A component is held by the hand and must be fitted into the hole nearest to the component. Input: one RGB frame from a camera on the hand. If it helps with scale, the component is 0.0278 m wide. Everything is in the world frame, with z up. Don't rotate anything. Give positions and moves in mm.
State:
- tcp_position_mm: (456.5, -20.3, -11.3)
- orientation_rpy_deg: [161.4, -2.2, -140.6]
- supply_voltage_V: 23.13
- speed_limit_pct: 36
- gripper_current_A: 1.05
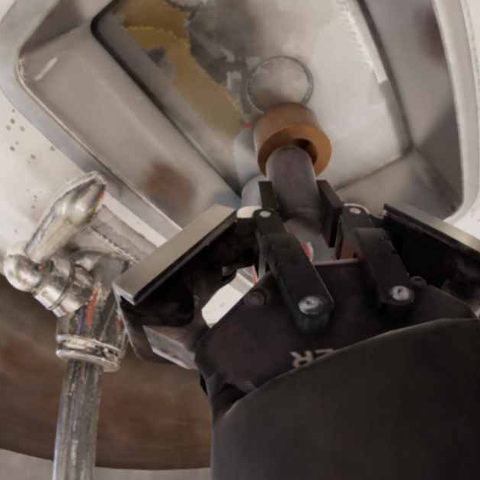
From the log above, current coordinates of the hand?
(456.5, -20.3, -11.3)
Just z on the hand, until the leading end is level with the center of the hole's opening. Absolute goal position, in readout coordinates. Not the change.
(456.5, -20.3, -13.2)
